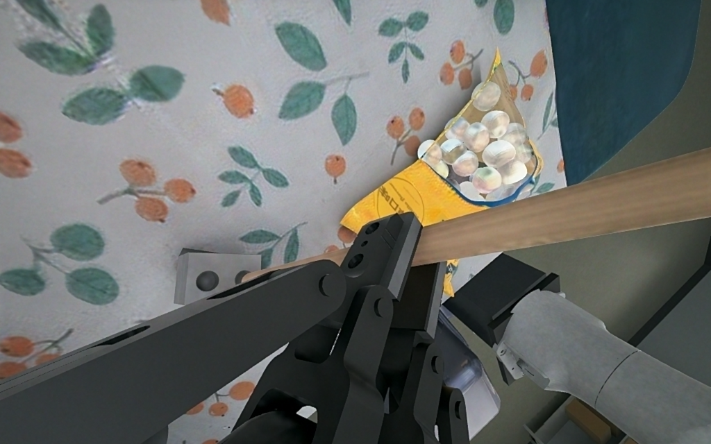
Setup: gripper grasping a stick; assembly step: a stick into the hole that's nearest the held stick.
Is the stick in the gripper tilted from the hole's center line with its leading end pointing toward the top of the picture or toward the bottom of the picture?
down
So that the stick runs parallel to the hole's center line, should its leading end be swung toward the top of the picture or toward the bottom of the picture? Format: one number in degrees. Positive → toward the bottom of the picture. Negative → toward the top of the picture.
-4
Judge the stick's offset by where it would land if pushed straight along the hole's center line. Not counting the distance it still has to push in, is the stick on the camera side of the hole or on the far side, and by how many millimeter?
On the camera side, 1.4 mm.
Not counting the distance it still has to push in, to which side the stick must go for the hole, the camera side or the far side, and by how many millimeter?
To the far side, 1.4 mm.
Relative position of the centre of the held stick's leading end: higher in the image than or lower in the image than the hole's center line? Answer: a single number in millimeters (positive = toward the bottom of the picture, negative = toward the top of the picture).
2.5
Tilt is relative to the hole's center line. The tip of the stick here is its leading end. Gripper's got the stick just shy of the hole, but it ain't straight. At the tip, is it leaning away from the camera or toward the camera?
Toward
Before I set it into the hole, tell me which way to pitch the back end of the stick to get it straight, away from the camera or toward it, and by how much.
Toward the camera by 2°
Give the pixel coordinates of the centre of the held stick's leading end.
(250, 282)
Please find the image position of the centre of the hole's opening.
(244, 279)
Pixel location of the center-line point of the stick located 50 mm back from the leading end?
(284, 275)
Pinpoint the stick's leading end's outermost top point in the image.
(250, 272)
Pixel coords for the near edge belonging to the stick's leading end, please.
(240, 283)
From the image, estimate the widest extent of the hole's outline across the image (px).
20 px
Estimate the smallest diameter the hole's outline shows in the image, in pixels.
18 px
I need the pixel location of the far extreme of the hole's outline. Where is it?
(253, 279)
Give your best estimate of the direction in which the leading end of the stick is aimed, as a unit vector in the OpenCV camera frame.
[-0.72, 0.25, 0.65]
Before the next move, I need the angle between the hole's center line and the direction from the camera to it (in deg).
22°
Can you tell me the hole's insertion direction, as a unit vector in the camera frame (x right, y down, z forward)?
[-0.70, 0.18, 0.69]
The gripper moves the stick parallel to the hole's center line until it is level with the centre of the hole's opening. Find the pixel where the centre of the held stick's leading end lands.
(242, 282)
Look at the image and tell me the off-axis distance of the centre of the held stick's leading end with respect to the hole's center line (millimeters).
2.9 mm
